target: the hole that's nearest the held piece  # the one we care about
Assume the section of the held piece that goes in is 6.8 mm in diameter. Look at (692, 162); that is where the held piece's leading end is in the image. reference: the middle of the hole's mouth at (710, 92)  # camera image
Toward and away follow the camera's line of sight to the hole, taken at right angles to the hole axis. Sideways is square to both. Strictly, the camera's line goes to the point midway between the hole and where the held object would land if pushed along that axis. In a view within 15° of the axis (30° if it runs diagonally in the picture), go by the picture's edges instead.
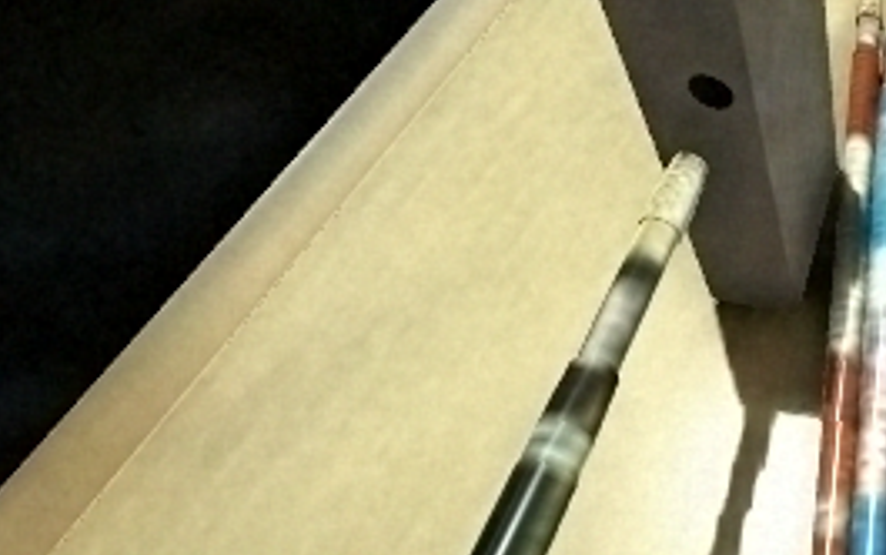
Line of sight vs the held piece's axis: 50°
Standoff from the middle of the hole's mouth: 7.3 mm
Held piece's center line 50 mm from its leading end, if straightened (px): (590, 443)
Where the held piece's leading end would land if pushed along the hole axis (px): (704, 128)
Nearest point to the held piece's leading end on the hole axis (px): (697, 127)
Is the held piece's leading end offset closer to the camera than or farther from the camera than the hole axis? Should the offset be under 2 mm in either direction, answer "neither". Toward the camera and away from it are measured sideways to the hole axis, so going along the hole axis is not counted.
Farther
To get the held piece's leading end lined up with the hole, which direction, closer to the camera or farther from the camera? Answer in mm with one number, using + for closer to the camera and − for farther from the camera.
9.5
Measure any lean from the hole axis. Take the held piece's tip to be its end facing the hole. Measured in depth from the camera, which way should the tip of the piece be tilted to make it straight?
Toward the camera
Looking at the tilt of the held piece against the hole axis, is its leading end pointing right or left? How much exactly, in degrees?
Right, 4°
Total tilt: 7°
